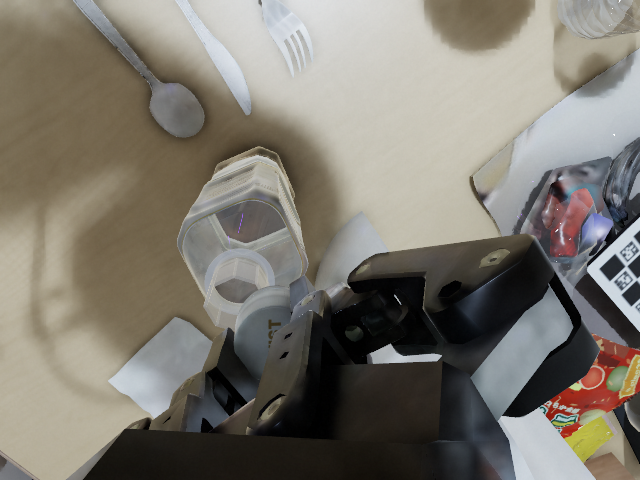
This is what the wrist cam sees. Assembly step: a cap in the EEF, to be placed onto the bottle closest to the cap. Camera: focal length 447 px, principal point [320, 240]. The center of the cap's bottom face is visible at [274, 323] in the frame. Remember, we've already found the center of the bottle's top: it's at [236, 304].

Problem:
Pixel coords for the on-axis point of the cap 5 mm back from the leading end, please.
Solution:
[274, 328]

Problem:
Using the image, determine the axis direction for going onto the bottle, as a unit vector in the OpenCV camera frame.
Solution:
[-0.10, -0.34, 0.93]

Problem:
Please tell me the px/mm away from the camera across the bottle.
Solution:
2.2

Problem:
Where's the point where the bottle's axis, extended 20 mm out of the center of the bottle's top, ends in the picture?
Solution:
[232, 330]

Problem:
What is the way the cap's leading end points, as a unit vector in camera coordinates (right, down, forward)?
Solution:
[-0.10, -0.16, 0.98]

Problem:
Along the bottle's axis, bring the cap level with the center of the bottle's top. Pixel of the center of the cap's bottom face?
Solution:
[274, 316]

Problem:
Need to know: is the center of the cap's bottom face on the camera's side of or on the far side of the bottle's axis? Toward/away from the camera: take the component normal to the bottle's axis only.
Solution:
far side

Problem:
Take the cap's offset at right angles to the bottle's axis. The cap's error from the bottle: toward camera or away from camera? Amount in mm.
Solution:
Away from camera, 4.7 mm.

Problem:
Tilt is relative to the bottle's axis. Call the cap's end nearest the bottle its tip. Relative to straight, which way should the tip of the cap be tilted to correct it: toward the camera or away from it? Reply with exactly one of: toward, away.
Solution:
toward

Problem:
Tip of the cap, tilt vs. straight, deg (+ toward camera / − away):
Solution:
-11°

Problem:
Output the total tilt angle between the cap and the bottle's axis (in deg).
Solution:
11

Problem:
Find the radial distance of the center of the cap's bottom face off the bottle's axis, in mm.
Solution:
16.6
